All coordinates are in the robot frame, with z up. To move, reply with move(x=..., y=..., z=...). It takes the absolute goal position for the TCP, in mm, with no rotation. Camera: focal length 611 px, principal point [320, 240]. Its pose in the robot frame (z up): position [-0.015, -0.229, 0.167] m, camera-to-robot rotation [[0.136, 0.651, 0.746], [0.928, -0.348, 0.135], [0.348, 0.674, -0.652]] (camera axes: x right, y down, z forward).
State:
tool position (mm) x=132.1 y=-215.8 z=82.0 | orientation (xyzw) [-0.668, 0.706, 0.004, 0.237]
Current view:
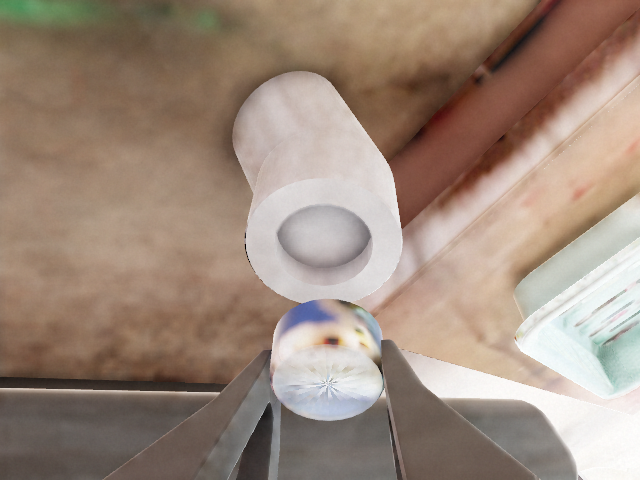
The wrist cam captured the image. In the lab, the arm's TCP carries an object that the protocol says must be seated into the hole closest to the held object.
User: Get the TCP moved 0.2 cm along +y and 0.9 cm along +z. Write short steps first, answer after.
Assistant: Now at x=132.1 y=-215.8 z=82.0
Move by x=0.0 y=2.0 z=9.0
x: 132.1 + 0.0 = 132.1
y: -215.8 + 2.0 = -213.8
z: 82.0 + 9.0 = 91.0
Final answer: move(x=132.1, y=-213.8, z=91.0)

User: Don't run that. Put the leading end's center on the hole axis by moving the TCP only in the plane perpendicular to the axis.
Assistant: move(x=123.9, y=-216.0, z=79.6)
